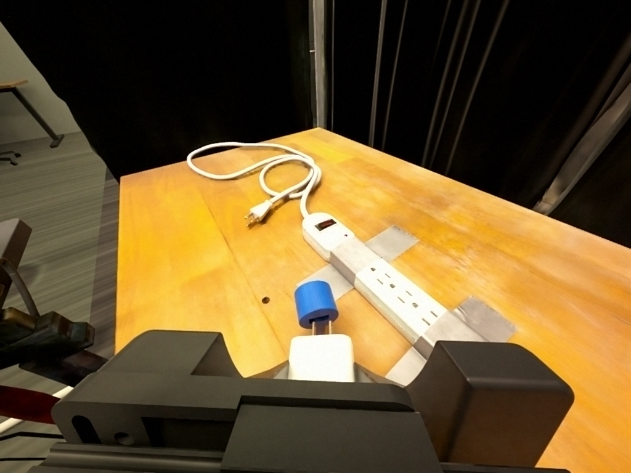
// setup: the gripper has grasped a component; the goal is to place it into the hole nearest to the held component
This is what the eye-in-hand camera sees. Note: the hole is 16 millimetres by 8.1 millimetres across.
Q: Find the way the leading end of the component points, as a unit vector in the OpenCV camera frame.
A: [0.04, -0.66, 0.75]
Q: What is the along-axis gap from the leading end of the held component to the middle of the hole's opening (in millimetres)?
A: 2.3 mm
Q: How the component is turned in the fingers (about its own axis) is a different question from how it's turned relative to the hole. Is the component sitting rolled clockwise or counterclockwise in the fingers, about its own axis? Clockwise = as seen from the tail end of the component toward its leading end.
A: Counterclockwise
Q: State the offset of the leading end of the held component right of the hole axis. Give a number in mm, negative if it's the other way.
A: 2.1
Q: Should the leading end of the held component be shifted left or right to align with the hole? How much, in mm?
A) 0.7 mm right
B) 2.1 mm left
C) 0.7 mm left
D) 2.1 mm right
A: B
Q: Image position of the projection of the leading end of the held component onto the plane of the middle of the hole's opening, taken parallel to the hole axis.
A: (321, 319)
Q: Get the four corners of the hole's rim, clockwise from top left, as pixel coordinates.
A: (308, 319), (329, 314), (329, 319), (309, 324)
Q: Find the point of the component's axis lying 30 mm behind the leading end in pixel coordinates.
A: (321, 365)
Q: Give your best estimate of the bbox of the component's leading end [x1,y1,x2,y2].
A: [312, 319, 332, 324]
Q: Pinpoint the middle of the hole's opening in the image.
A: (319, 319)
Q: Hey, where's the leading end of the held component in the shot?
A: (322, 321)
